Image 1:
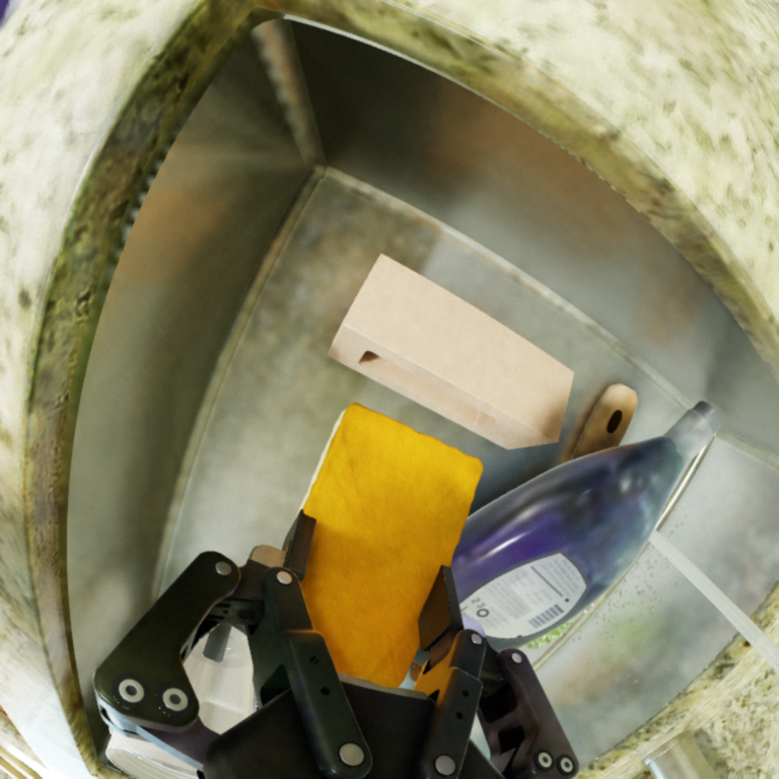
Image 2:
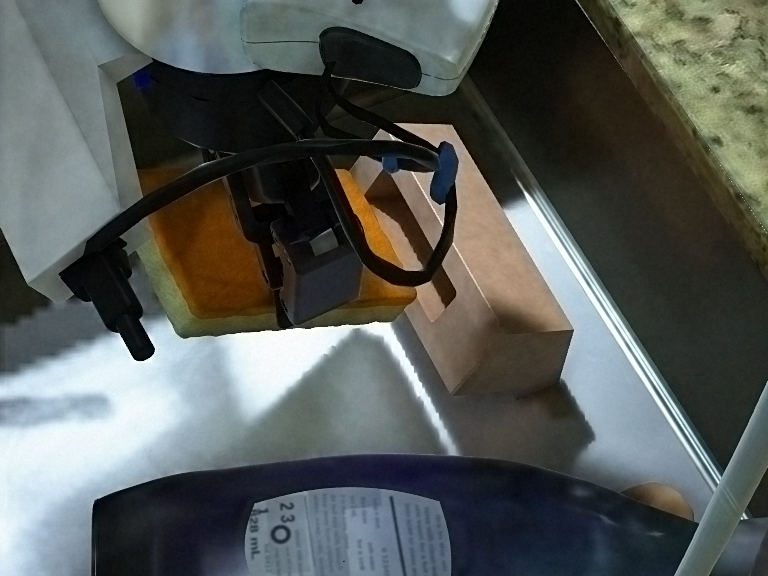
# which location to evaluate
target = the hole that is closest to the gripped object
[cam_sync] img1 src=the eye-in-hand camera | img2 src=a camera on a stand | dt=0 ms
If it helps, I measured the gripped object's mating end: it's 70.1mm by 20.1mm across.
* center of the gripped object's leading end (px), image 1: (416, 433)
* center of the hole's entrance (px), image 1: (427, 391)
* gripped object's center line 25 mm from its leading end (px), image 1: (396, 484)
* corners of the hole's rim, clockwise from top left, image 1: (367, 349), (498, 420), (476, 426), (356, 363)
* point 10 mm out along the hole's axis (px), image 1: (420, 409)
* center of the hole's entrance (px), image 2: (408, 244)
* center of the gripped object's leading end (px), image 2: (374, 244)
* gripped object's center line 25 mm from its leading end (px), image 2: (330, 246)
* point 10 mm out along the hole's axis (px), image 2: (391, 244)
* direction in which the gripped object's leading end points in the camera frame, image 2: [0.73, -0.04, 0.68]
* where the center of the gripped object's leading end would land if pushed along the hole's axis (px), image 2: (413, 243)
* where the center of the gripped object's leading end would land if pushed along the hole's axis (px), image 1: (432, 392)

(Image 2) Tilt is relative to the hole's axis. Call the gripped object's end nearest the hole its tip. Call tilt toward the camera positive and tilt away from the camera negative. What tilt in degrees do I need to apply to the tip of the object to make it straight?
+2.0°

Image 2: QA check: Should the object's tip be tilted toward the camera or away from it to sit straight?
The tip should be tilted 2.0° toward the camera.

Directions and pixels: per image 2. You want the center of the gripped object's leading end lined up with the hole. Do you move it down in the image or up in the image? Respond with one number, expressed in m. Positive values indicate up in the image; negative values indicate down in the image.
-0.0003

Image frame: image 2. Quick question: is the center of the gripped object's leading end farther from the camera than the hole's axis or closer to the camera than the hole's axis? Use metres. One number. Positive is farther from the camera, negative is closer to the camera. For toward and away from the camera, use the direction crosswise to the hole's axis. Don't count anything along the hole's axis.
-0.0032

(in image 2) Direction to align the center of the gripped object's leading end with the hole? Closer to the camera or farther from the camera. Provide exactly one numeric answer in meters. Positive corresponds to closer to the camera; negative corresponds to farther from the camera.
-0.0032

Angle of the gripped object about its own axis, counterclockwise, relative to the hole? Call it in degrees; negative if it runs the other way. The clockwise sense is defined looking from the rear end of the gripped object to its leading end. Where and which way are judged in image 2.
-1.8

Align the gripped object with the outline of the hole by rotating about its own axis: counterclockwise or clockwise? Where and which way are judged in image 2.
counterclockwise
